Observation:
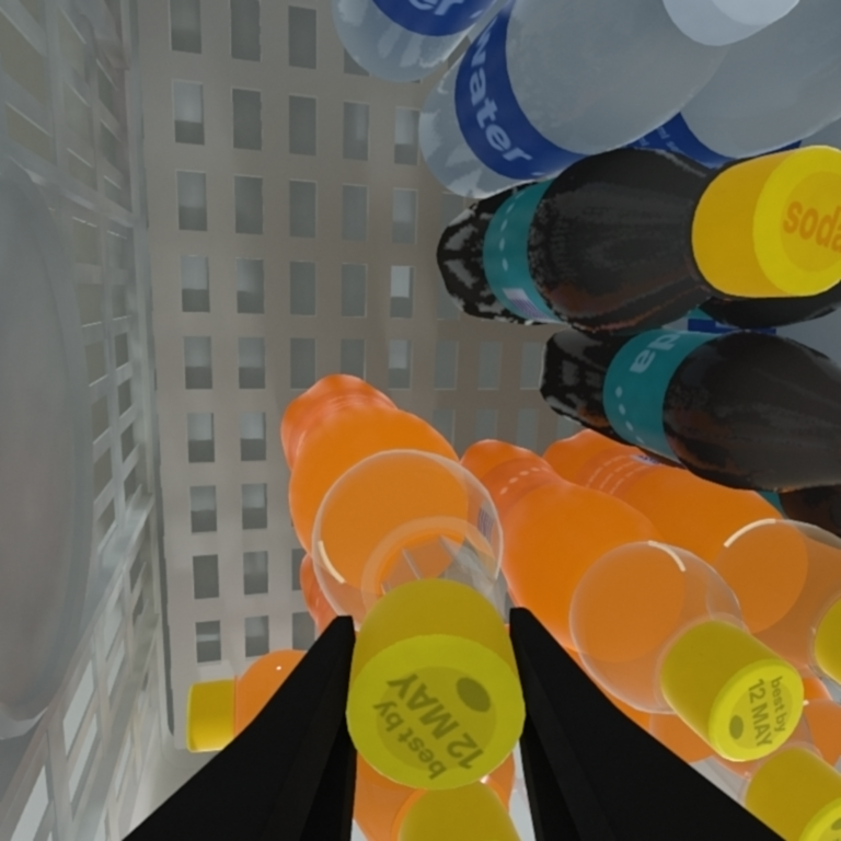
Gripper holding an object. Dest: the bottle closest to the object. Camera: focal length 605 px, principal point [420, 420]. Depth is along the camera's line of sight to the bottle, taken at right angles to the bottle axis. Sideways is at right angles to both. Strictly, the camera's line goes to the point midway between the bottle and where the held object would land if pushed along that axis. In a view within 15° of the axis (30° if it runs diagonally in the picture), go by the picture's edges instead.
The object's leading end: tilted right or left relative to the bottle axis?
right

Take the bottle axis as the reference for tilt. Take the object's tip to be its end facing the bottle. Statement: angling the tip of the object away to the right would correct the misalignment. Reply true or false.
false

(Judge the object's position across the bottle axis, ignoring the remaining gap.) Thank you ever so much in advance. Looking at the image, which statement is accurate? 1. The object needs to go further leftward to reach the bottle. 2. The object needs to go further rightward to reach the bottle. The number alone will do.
2

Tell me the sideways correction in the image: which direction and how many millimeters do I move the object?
Right, 6.0 mm
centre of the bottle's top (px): [452, 619]
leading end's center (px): [432, 647]
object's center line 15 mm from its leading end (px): [435, 703]
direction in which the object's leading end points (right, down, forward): [-0.01, -0.22, 0.98]
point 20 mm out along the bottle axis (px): [489, 680]
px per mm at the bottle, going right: 5.1

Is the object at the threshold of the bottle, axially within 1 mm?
no
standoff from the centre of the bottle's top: 8.4 mm
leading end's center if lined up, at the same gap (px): [466, 642]
